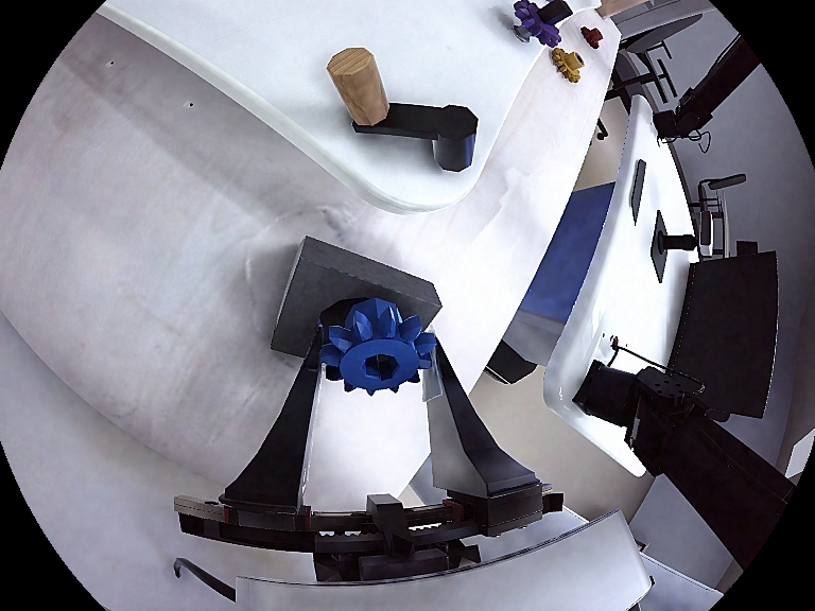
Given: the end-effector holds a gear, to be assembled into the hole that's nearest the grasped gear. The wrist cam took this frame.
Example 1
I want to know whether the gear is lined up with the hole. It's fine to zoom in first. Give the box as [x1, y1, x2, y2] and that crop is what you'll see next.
[270, 170, 500, 400]
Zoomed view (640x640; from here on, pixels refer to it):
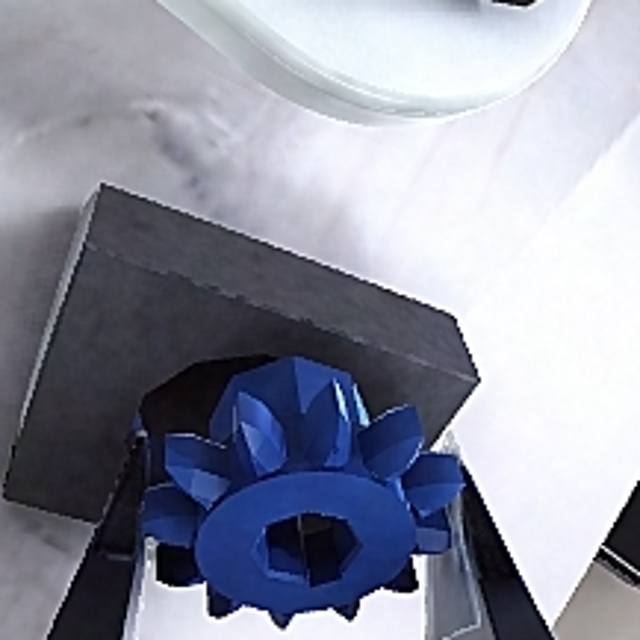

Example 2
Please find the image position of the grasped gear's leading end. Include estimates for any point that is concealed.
(289, 417)

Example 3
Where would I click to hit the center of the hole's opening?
(245, 451)

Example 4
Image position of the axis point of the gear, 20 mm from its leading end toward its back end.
(300, 501)

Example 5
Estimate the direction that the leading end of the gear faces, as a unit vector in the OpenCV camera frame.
[-0.17, -0.63, 0.76]

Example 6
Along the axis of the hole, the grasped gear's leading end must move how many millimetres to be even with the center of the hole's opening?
6.3 mm

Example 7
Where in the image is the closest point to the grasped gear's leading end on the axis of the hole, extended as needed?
(247, 474)

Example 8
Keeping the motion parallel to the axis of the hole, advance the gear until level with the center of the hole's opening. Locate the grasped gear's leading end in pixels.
(286, 395)

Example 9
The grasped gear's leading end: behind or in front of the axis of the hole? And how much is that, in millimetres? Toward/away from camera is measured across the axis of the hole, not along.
in front, 13.0 mm

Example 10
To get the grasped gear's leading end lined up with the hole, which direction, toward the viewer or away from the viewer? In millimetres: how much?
away, 13.0 mm

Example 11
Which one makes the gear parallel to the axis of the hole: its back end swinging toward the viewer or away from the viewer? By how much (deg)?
toward, 1°
